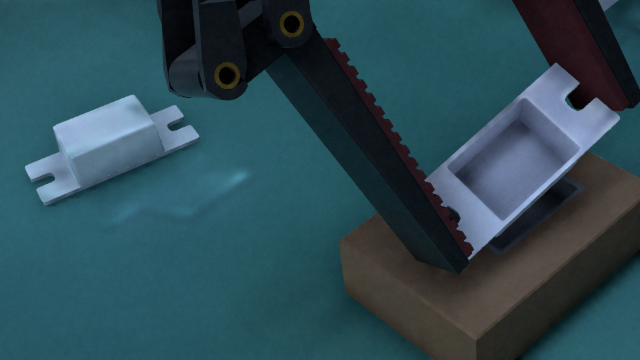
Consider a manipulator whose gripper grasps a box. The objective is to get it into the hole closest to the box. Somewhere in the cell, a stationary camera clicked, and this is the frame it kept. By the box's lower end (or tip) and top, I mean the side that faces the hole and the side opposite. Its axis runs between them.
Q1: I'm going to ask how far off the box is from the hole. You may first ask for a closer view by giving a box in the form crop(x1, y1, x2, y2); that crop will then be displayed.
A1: crop(390, 40, 640, 290)
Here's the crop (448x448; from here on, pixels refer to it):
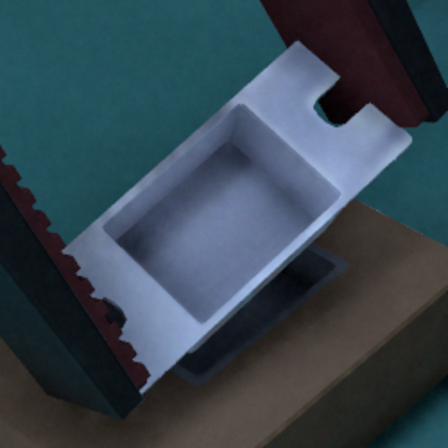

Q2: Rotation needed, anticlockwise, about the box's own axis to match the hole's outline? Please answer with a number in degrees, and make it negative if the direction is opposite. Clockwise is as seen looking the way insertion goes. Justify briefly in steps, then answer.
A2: Across its lower end, its midline runs from [158, 194] to [260, 291]
Matched to the hole, that would run from [157, 195] to [261, 290]
So it's rolled about 1° clockwise
=> 1

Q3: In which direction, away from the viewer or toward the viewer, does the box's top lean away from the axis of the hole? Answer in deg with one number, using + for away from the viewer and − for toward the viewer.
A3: -28

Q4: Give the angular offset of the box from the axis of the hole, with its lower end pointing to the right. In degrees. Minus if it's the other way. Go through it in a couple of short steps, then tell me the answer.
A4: Lower end at [208, 242]
10 mm back along its center line: [217, 221]
If it were straight, that would be at [209, 196]
The difference has a component of 8.4 px to the right
At about 6.4 px/mm, that's 8.4 / 6.4 = 1.3 mm
Its top leans asin(1.3 / 10) = 7° that way, so its lower end points to the left
=> -7

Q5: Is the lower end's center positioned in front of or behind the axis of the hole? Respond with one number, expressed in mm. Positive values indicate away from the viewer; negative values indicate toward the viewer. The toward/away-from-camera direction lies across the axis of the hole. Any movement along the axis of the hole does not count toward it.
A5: 0.4

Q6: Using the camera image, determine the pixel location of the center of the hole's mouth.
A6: [210, 284]

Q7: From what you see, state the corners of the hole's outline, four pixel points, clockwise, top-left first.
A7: [83, 303], [221, 201], [338, 265], [199, 377]

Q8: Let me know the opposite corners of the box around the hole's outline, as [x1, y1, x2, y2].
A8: [83, 201, 338, 377]

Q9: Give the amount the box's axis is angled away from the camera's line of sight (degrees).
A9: 22 degrees

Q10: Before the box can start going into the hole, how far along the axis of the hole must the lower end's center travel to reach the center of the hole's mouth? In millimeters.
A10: 9.1 mm

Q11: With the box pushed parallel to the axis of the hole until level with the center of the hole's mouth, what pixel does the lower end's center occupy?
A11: [208, 282]
